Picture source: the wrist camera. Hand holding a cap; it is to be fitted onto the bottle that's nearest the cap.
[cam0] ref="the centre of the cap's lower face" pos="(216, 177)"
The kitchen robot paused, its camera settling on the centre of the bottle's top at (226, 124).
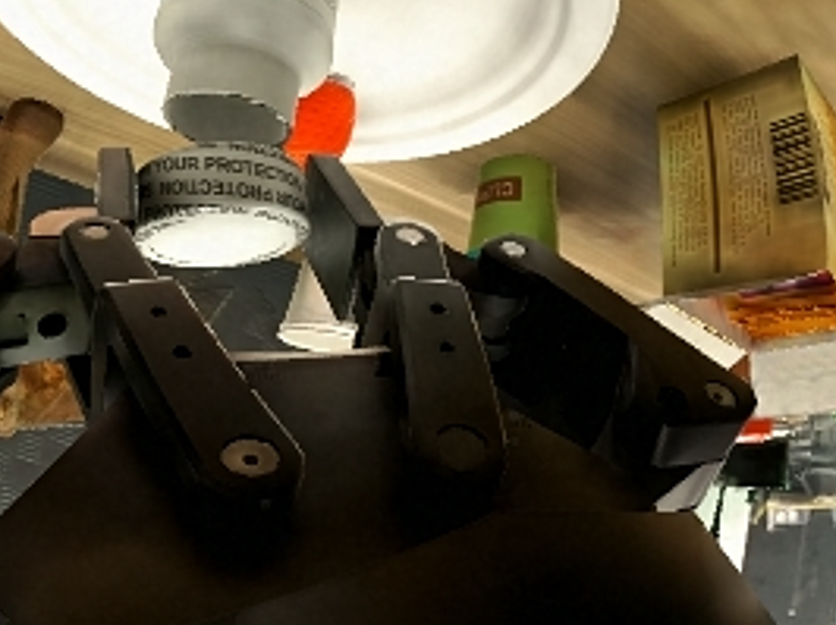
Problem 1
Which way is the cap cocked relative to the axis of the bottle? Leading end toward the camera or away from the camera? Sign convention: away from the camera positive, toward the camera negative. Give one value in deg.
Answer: 3
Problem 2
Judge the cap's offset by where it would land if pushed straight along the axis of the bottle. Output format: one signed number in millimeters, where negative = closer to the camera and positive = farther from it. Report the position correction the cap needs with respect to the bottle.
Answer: 4.0
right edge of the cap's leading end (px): (300, 175)
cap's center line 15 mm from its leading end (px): (220, 240)
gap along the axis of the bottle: 15.5 mm
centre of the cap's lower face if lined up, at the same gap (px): (213, 183)
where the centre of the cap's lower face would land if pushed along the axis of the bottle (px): (229, 117)
